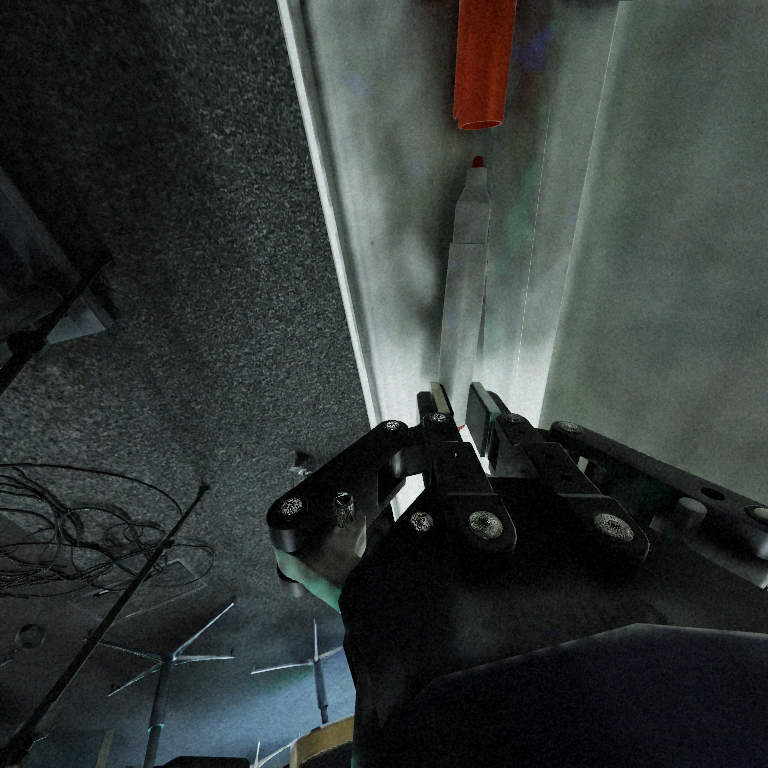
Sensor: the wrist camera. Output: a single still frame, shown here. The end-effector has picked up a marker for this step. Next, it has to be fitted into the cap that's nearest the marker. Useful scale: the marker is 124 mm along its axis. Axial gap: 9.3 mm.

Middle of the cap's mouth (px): [480, 125]
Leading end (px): [478, 155]
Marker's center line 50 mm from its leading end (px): [464, 292]
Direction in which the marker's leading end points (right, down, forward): [-0.01, -0.90, -0.44]
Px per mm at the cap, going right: 2.8
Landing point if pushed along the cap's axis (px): [481, 124]
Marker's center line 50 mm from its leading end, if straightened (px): [465, 289]
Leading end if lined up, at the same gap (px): [477, 156]
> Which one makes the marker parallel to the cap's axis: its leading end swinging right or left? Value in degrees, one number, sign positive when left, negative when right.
1
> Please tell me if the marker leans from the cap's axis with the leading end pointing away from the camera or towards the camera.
Away
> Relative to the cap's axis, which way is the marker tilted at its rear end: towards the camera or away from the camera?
Towards
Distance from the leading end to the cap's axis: 2.1 mm
